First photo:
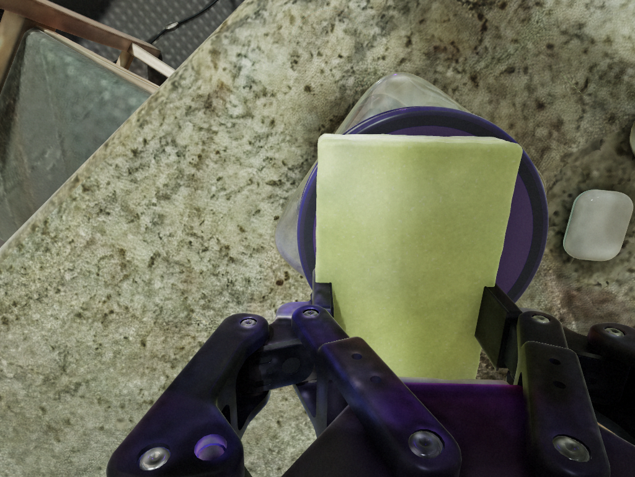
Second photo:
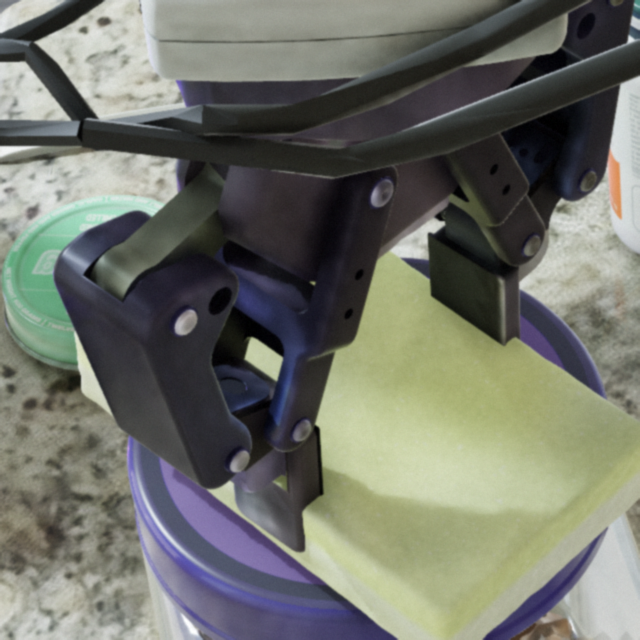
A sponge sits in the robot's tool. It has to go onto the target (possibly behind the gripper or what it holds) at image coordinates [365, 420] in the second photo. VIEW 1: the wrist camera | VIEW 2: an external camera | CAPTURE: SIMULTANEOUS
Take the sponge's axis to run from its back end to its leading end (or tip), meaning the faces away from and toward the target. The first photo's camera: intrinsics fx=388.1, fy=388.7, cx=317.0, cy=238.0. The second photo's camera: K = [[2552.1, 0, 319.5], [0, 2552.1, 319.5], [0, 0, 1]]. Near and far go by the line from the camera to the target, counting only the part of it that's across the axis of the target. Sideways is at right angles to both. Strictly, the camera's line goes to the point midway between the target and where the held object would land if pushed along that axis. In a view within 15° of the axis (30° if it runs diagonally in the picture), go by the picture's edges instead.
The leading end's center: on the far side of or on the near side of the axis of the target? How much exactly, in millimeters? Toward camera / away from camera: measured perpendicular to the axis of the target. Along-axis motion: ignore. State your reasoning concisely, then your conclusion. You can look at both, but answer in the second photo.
The second photo: leading end at [357, 440], target at [365, 420]
The first photo: leading end at [395, 271], target at [421, 238]
Let g be the gap along the axis, d the offset away from the second photo's camera, and s the offset to the right in the second photo
s ≈ -2.3 mm
In the second photo it looks -4.1 mm out along the axis: 0.68 g + 0.74 d = -4.1
In the first photo it looks -17.1 mm across the axis (right is positive): 0.98 d + 0.19 s = -17.1
Solving: g = 12.5 mm, d = -17.0 mm
Final answer: 17.0 mm to the near side

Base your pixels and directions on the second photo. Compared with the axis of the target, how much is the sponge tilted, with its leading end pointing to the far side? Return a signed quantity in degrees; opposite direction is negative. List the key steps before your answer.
If it were straight, the sponge would be seen about 42° from end-on
It's seen about 39° from end-on
Its back end leans 42 - 39 = 3° to the near side, so its leading end points to the far side
Final answer: 3

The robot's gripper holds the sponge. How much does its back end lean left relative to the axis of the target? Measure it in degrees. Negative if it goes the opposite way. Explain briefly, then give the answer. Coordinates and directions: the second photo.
Leading end at [357, 440]
20 mm back along its center line: [356, 383]
If it were straight, that would be at [348, 380]
The difference has a component of 7.8 px right
At about 4.51 px/mm, that's 7.8 / 4.51 = 1.7 mm
Its back end leans asin(1.7 / 20) = 5° that way, so its leading end points left
Final answer: -5
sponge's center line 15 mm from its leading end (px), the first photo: [401, 288]
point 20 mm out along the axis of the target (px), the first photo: [431, 252]
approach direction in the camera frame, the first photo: [0.05, -0.27, 0.96]
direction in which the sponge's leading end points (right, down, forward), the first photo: [0.02, -0.37, 0.93]
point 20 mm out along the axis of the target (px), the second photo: [356, 362]
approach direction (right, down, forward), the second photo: [0.11, 0.70, 0.71]
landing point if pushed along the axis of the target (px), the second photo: [363, 475]
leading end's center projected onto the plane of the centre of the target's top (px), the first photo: [391, 261]
